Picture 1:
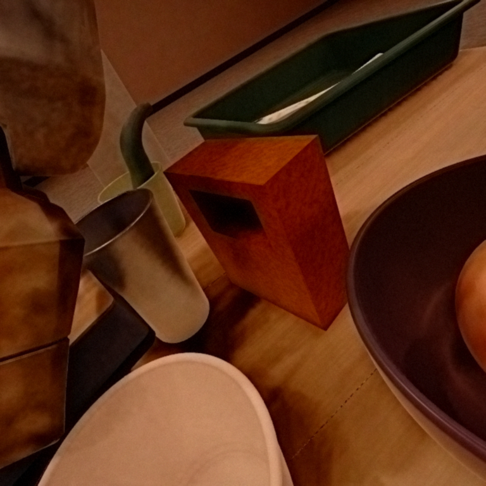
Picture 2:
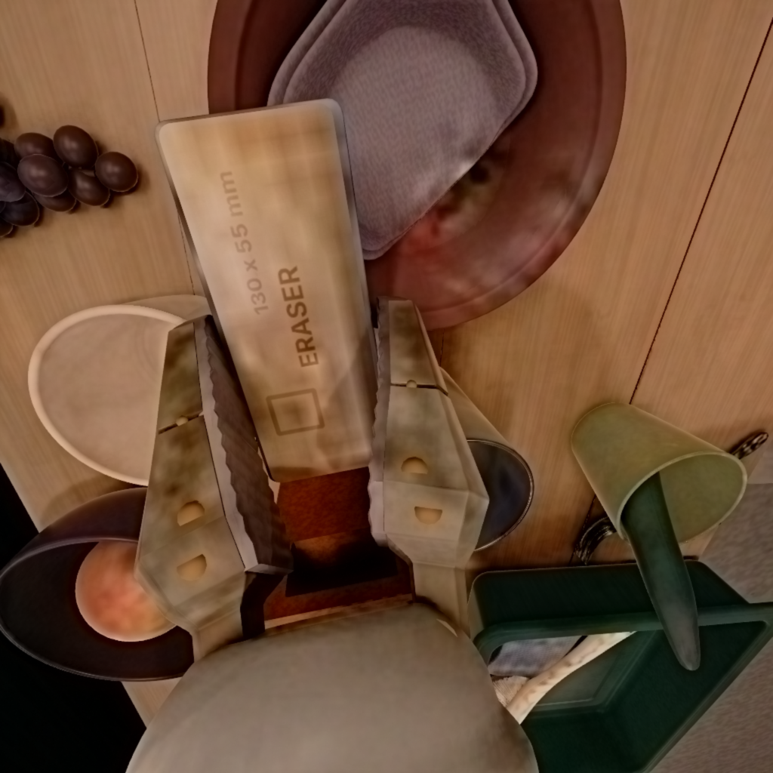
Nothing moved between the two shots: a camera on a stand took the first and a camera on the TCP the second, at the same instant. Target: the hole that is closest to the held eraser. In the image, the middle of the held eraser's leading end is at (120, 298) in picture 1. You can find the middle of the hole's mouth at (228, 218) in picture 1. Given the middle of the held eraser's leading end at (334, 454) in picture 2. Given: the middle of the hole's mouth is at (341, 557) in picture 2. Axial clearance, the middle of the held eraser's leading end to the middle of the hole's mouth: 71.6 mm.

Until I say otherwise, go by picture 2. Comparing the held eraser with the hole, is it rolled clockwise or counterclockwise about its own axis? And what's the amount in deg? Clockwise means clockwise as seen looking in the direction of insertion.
Counterclockwise, 1°

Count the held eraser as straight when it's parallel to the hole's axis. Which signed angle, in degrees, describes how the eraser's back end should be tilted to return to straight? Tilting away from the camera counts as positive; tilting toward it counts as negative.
-5°

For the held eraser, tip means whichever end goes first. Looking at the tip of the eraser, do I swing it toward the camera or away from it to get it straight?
Away

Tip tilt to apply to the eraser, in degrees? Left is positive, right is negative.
-2°
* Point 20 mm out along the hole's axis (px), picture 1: (203, 240)
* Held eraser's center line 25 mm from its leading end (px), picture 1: (81, 337)
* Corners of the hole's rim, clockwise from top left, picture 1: (187, 189), (250, 200), (274, 252), (212, 230)
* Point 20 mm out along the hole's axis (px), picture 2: (333, 532)
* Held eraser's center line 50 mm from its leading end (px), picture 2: (310, 352)
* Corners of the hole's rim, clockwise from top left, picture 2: (291, 542), (389, 523), (397, 575), (284, 597)
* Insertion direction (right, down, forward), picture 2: [0.15, 0.87, 0.48]
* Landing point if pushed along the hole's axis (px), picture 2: (362, 555)
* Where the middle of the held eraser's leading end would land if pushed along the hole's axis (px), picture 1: (215, 213)

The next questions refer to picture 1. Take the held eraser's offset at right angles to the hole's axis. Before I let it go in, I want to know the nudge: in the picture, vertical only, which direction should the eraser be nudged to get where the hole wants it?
Down
